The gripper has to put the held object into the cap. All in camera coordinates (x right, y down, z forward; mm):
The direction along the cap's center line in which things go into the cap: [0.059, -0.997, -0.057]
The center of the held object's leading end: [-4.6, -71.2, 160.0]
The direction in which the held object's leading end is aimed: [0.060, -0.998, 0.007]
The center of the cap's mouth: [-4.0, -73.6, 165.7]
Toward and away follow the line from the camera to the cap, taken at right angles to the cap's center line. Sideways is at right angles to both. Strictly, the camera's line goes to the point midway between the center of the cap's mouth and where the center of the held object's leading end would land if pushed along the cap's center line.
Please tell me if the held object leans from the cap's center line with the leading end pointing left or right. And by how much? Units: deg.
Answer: 0°
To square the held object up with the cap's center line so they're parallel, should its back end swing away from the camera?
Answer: yes
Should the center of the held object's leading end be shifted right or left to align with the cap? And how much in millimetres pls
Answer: right, 0.7 mm
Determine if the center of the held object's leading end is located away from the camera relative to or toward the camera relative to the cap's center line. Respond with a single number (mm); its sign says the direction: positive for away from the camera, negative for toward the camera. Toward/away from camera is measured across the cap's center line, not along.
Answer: -5.8
